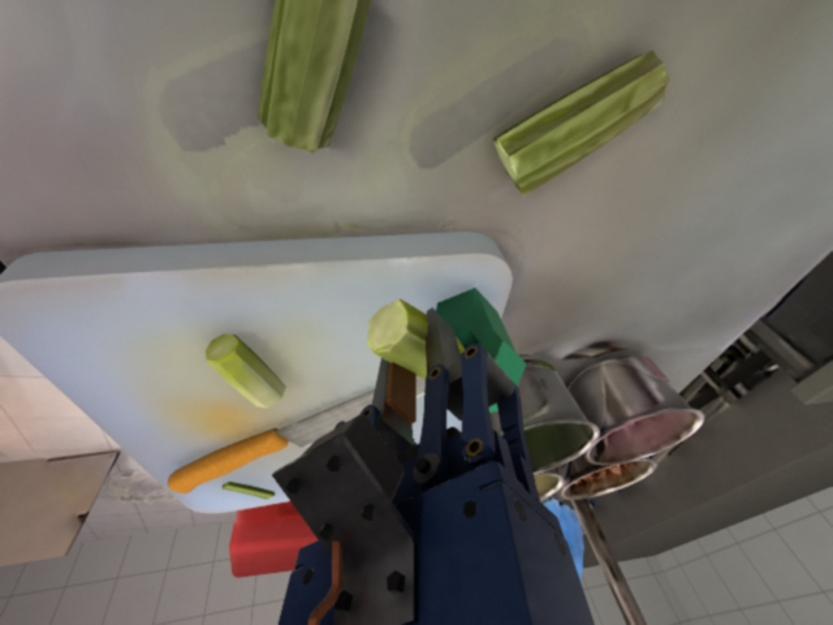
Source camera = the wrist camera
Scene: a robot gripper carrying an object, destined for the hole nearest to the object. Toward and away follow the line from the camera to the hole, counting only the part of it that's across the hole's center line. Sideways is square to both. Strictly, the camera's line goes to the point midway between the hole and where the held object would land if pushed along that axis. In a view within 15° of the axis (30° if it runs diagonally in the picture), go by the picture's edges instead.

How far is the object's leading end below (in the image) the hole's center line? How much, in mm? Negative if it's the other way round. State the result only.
+8
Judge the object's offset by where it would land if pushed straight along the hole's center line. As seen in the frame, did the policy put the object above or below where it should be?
Below
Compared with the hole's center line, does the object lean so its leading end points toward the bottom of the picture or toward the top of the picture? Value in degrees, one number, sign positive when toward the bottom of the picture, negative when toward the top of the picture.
-3
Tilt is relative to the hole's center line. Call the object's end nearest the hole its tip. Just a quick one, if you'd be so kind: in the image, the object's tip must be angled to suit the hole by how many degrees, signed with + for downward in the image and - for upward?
+3°
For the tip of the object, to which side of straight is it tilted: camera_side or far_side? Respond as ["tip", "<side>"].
["tip", "far_side"]
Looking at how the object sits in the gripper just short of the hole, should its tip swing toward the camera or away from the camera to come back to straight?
Its tip should swing 6° toward the camera.
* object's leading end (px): (447, 361)
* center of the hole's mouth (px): (457, 355)
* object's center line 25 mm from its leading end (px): (426, 348)
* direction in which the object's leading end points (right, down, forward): [0.56, 0.41, 0.72]
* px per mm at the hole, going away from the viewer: 1.2
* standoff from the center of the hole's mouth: 4 mm
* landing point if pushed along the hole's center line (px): (451, 364)
